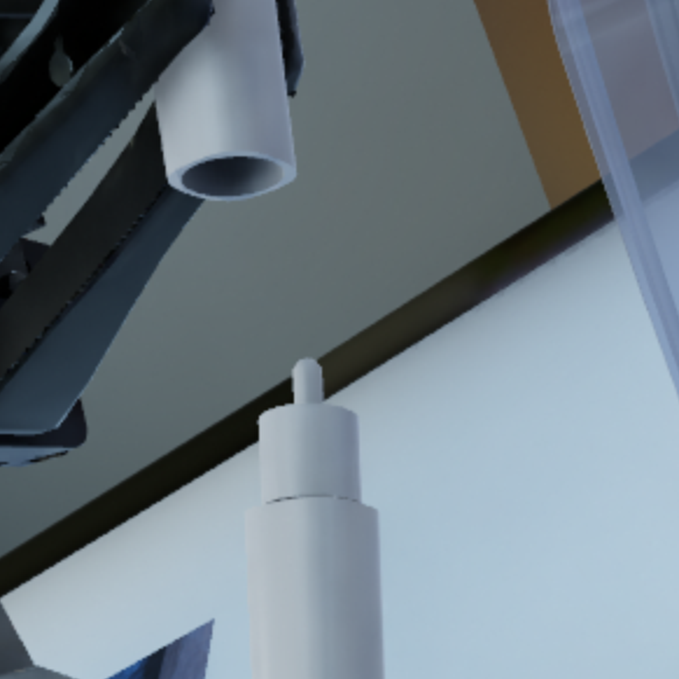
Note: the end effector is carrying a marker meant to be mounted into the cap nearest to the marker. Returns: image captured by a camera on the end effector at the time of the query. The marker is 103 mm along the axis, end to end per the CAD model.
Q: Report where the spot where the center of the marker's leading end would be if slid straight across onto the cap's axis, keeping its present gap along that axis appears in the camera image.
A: (261, 379)
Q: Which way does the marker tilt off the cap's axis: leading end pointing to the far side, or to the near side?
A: far side
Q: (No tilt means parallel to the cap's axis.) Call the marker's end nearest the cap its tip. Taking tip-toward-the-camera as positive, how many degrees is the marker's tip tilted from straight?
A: -12 degrees
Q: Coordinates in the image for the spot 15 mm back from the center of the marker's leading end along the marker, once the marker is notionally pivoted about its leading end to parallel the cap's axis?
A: (326, 509)
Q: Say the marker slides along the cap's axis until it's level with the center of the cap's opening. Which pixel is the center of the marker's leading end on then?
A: (278, 131)
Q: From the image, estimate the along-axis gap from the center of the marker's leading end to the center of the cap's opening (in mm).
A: 20.5
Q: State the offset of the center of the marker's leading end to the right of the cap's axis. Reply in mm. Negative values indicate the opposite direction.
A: 5.1
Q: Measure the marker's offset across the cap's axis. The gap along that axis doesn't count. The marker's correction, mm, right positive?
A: -5.1 mm
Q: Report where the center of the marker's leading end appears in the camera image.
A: (306, 359)
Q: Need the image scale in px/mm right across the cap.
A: 9.3
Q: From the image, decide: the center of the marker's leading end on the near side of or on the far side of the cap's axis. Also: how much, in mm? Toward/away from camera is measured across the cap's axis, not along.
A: 10.3 mm to the near side
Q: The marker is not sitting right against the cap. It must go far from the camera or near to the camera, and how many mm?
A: Far from the camera, by 10.3 mm.
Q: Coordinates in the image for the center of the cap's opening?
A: (233, 177)
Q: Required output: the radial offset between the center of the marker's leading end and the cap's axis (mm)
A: 11.5
